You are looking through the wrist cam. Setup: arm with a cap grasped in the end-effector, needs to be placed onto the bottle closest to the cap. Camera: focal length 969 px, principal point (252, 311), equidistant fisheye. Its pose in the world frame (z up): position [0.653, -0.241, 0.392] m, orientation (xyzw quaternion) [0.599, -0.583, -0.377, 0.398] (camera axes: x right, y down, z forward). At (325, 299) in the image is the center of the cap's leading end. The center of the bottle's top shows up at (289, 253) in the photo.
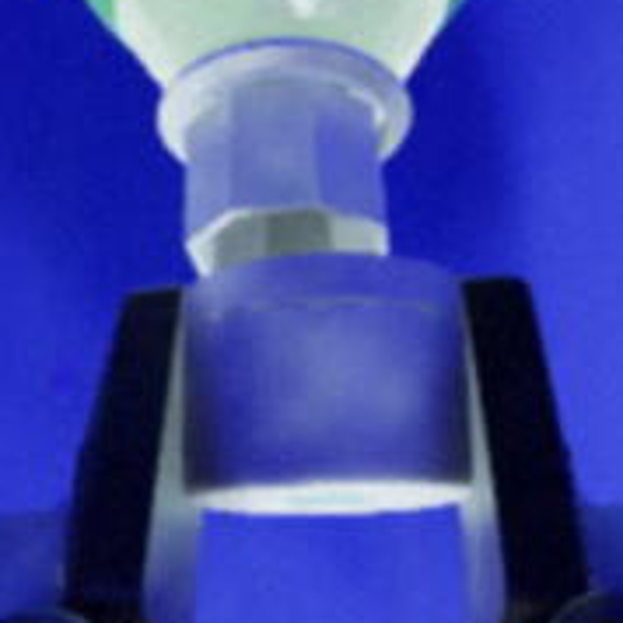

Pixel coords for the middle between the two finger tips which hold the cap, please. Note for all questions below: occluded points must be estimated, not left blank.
(327, 344)

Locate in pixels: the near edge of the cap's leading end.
(325, 247)

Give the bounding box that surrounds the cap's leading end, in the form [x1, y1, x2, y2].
[181, 247, 468, 338]

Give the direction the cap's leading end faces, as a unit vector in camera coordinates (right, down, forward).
[-0.01, -0.95, 0.30]

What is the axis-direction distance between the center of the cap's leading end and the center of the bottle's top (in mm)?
10.9 mm

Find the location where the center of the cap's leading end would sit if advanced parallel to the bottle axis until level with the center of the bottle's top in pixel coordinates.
(320, 206)

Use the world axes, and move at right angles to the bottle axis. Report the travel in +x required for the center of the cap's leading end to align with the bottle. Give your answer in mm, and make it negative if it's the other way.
-11.3

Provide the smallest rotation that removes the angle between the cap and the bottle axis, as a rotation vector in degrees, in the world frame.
[0, 6, 0]

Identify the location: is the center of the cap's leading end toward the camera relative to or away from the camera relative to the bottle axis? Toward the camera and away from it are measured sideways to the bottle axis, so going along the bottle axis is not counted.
toward

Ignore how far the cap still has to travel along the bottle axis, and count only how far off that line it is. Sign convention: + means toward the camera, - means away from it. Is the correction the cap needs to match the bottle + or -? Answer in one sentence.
The correction is -.

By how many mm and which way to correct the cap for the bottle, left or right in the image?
3.7 mm left

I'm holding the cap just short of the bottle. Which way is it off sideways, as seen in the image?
Right.

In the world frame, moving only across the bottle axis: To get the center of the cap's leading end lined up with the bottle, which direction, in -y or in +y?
+y

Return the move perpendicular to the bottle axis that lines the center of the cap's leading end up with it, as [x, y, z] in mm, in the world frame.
[-11.3, 2.5, 0.0]

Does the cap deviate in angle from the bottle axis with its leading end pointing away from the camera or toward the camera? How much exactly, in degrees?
toward, 6°

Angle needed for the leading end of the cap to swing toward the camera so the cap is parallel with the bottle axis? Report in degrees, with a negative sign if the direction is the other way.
-6

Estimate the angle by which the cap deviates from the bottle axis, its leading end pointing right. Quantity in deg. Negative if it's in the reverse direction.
1
